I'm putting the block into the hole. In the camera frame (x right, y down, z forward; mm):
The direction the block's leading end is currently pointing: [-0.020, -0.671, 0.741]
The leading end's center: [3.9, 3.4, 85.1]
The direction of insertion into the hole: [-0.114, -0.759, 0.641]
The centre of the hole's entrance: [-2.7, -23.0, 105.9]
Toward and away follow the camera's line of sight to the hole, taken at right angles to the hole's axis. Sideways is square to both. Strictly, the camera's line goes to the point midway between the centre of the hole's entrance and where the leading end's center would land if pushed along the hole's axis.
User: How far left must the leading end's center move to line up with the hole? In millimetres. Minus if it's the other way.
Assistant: 3

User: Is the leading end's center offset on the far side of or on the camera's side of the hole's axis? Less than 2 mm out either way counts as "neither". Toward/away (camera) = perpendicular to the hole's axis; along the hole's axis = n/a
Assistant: neither

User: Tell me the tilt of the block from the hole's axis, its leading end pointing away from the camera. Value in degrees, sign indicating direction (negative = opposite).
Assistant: 8

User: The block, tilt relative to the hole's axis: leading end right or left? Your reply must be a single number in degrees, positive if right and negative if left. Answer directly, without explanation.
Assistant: 4
